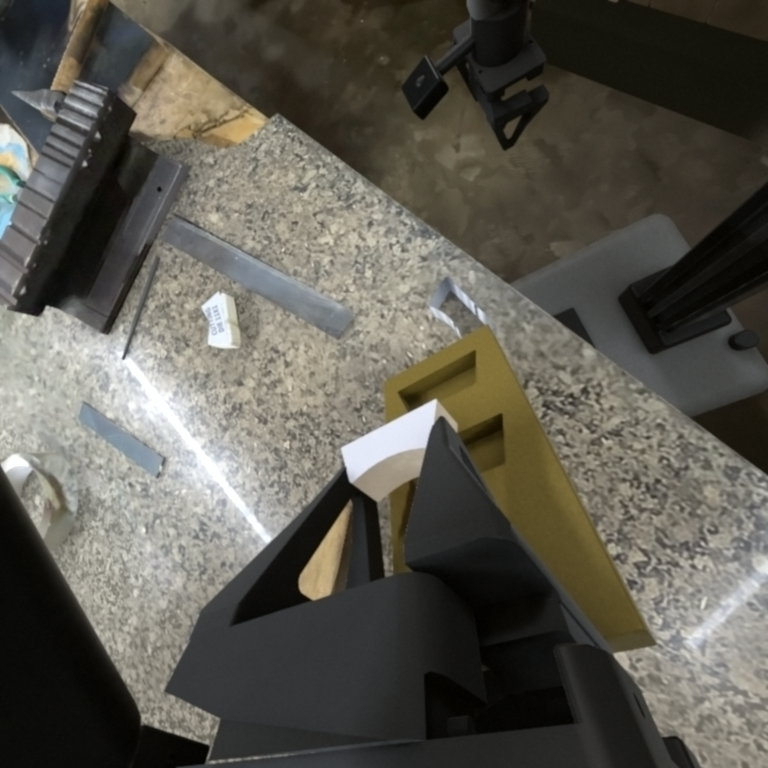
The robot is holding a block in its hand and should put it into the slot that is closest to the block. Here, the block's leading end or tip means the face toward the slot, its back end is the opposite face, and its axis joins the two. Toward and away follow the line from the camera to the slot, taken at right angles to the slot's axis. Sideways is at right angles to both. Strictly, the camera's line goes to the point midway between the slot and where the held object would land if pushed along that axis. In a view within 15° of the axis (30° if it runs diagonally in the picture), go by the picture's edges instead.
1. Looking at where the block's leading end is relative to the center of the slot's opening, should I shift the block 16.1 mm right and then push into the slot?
Yes. It's already straight, so go ahead.
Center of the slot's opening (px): (455, 457)
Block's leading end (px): (411, 465)
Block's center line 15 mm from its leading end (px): (391, 447)
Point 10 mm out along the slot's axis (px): (444, 445)
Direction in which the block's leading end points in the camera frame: [0.58, 0.61, 0.54]
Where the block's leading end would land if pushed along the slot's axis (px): (429, 482)
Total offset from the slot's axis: 16.1 mm
